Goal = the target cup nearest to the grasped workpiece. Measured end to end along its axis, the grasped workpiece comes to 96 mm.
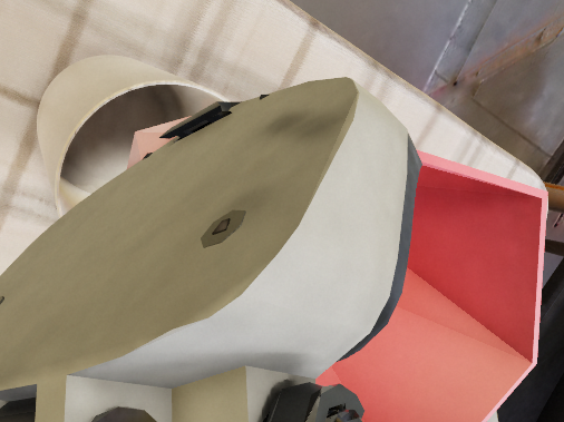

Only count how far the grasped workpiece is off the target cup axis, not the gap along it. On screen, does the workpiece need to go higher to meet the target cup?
No
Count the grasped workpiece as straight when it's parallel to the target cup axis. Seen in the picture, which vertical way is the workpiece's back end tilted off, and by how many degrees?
Up, 3.4°
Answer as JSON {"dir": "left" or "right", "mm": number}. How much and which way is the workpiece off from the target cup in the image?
{"dir": "right", "mm": 3.2}
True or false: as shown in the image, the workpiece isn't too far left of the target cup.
True
